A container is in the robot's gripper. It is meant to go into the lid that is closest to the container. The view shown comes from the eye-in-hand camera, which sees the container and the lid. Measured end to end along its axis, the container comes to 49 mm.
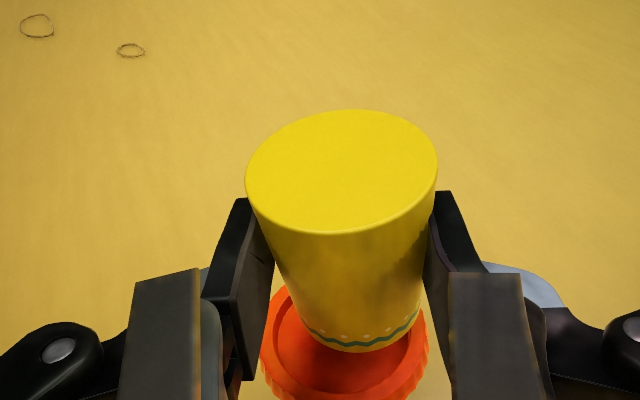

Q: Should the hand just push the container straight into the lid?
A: No. Move the container 0.6 cm left and 0.4 cm toward the camera. Then slide it straight in.
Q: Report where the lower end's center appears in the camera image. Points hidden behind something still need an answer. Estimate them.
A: (358, 298)
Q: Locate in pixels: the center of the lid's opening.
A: (340, 326)
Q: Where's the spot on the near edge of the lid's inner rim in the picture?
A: (347, 392)
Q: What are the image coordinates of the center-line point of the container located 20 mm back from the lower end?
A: (351, 251)
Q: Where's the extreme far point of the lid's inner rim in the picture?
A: (335, 273)
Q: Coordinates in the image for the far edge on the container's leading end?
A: (351, 252)
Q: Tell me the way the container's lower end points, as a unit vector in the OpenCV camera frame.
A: [0.14, 0.73, 0.67]
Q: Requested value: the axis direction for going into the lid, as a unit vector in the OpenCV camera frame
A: [0.11, 0.72, 0.68]
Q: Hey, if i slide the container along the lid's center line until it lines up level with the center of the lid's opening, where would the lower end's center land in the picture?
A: (359, 313)
